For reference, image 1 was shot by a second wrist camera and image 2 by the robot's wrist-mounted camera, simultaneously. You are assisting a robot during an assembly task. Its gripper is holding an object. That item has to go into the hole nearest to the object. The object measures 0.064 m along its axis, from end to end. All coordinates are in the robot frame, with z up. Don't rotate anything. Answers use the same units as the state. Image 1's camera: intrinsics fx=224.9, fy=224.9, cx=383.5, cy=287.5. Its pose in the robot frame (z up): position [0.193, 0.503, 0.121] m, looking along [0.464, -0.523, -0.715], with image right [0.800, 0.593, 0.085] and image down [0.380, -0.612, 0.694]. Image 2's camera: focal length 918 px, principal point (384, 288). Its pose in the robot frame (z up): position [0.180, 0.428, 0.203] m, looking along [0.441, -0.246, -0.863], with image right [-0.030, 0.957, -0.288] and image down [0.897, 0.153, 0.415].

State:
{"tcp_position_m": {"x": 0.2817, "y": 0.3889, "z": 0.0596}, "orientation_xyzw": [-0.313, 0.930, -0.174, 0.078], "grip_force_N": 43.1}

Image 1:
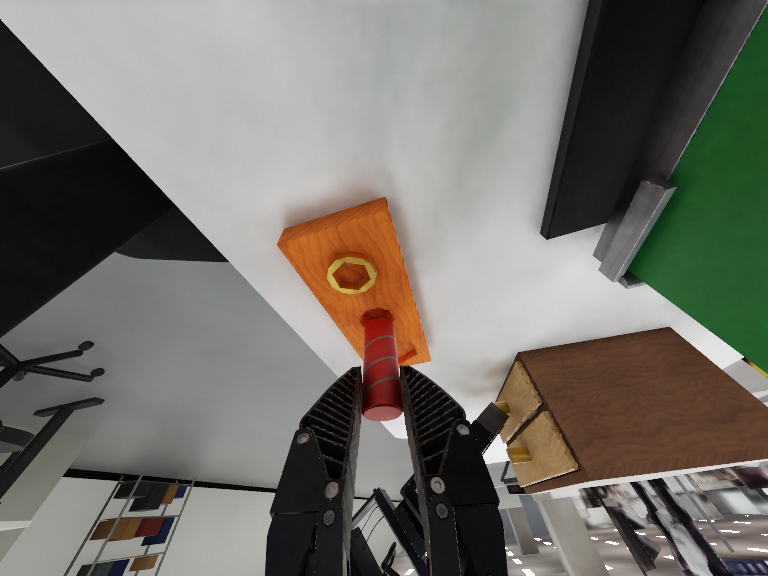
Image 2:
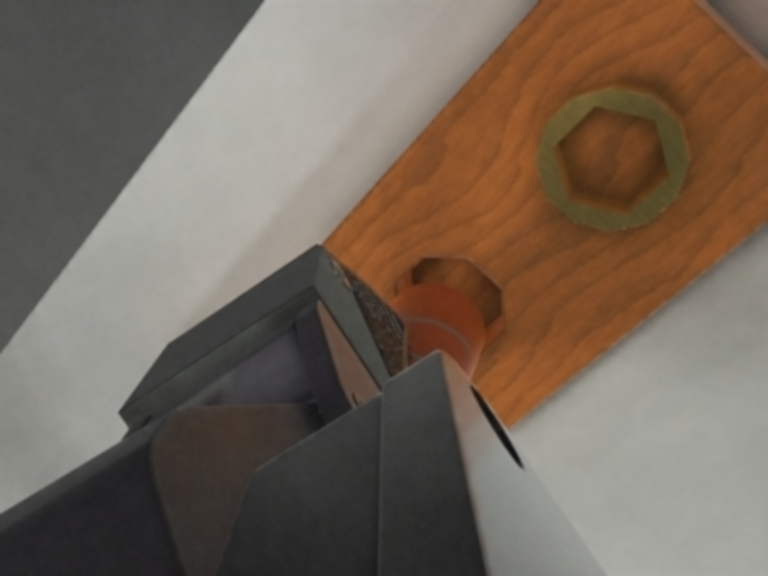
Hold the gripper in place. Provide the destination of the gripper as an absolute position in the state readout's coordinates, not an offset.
{"x": 0.2817, "y": 0.3889, "z": 0.0596}
